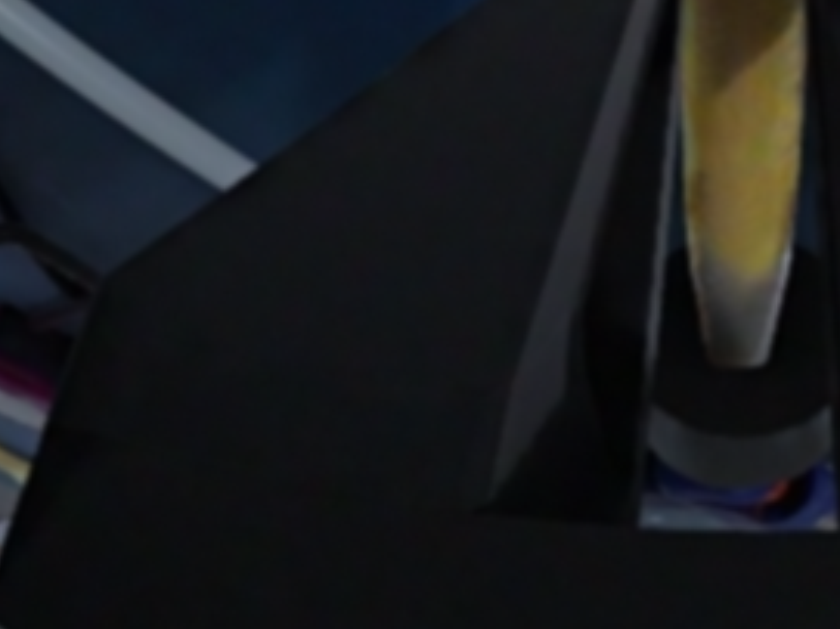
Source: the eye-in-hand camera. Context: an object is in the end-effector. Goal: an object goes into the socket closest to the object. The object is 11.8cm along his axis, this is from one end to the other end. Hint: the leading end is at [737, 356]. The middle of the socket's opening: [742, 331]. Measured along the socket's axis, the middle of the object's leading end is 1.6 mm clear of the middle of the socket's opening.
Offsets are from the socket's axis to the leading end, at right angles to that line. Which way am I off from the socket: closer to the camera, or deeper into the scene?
Closer to the camera.

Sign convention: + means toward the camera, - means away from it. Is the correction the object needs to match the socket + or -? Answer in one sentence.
The correction is -.

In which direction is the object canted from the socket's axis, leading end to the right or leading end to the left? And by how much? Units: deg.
0 degrees

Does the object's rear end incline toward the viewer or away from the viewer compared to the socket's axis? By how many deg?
13 degrees away

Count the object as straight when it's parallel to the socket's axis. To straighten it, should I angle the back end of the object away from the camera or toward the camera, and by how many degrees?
Toward the camera, 13 degrees

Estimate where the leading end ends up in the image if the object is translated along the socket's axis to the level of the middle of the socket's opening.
[737, 360]

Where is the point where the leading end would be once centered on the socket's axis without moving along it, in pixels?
[742, 327]
